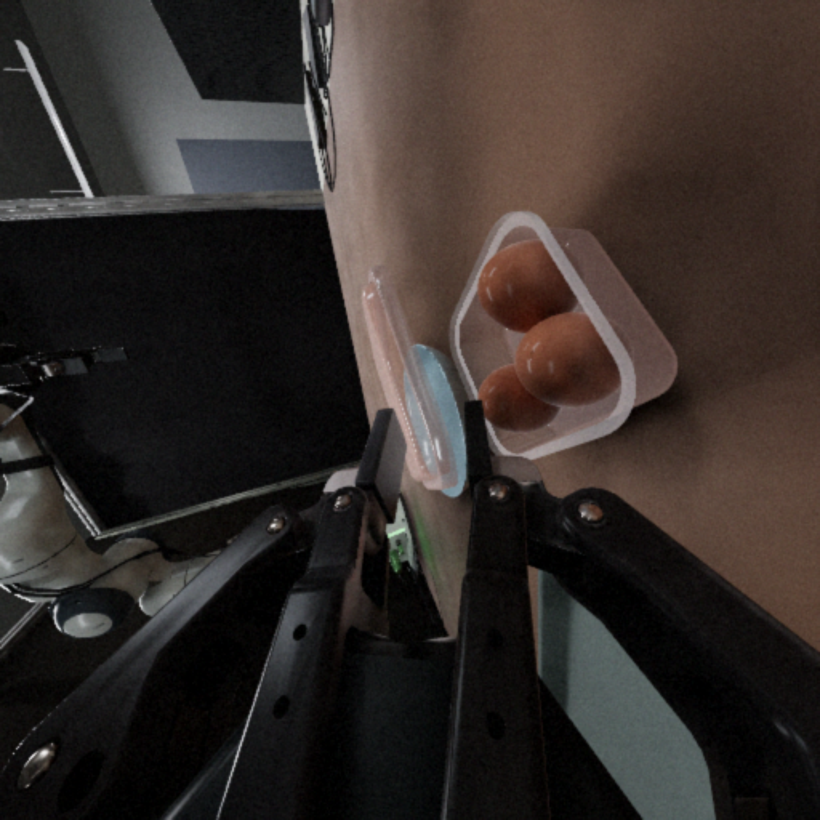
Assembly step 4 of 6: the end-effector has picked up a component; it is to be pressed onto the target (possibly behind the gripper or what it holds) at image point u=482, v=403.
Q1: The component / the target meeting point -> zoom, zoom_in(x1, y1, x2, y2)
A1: zoom_in(260, 180, 650, 570)
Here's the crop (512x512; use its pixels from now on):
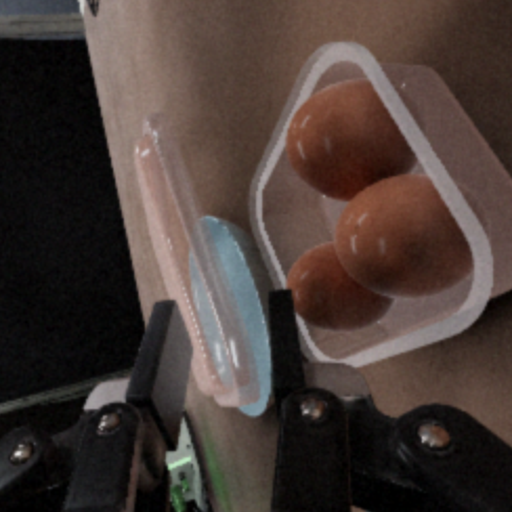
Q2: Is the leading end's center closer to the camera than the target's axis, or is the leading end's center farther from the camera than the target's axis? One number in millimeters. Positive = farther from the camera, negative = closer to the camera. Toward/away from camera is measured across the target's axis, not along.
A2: +8.3
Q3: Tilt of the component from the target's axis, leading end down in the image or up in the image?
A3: Up
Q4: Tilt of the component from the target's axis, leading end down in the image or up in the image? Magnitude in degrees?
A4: 3.6° up
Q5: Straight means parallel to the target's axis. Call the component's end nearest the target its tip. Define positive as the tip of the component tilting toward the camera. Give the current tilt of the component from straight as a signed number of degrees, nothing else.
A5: 7.8
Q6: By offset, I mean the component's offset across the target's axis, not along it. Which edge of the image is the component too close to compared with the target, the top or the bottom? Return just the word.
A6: top
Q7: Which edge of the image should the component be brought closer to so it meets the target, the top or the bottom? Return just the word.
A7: bottom
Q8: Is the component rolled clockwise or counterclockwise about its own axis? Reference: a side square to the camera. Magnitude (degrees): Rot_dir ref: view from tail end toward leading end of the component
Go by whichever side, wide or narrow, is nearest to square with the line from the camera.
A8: 18.4° counterclockwise
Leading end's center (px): [199, 279]
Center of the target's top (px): [292, 293]
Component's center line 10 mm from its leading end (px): [176, 286]
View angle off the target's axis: 60.9°
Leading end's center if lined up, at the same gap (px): [213, 313]
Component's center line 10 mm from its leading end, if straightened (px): [176, 284]
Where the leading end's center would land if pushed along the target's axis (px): [275, 262]
